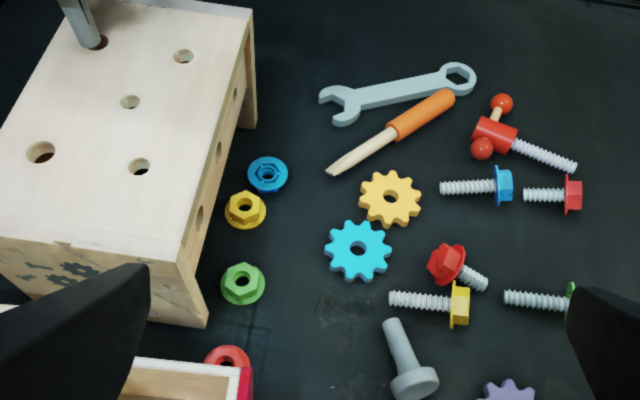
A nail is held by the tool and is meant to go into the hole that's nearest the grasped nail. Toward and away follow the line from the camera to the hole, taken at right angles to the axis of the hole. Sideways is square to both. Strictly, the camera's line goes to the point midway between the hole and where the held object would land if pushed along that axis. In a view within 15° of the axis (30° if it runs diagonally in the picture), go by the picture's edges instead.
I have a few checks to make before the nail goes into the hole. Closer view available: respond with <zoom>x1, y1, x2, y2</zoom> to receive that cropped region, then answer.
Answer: <zoom>50, 0, 150, 100</zoom>
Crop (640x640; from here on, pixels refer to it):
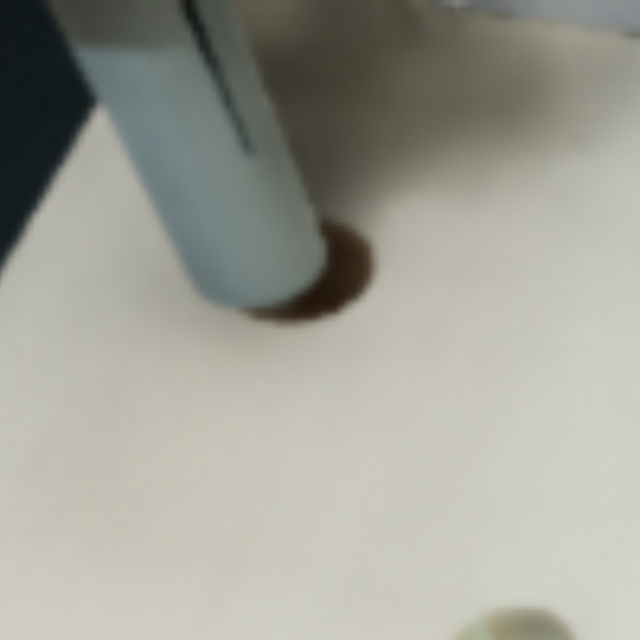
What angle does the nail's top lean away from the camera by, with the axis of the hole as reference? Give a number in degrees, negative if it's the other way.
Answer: +4
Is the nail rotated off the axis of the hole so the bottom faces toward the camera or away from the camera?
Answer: Toward
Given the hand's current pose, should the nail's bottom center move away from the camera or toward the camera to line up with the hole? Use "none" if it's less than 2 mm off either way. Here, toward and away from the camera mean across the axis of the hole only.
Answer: none
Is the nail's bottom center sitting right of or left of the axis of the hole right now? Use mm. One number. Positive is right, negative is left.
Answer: -3.5
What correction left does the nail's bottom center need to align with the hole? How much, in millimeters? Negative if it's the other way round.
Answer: -3.5
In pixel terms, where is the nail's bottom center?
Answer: x=259, y=266
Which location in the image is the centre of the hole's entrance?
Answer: x=297, y=270
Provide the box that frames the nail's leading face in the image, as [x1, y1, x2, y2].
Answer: [191, 222, 328, 311]
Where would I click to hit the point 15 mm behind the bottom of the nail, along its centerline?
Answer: x=207, y=149
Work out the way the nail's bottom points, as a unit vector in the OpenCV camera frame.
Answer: [0.00, 0.55, 0.83]
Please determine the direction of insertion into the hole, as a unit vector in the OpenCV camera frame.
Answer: [-0.07, 0.52, 0.85]
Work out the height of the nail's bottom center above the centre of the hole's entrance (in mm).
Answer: 2.4
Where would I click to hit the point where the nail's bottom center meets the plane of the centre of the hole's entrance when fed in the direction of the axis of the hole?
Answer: x=266, y=284
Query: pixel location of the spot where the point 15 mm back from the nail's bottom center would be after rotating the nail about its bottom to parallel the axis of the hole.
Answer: x=215, y=153
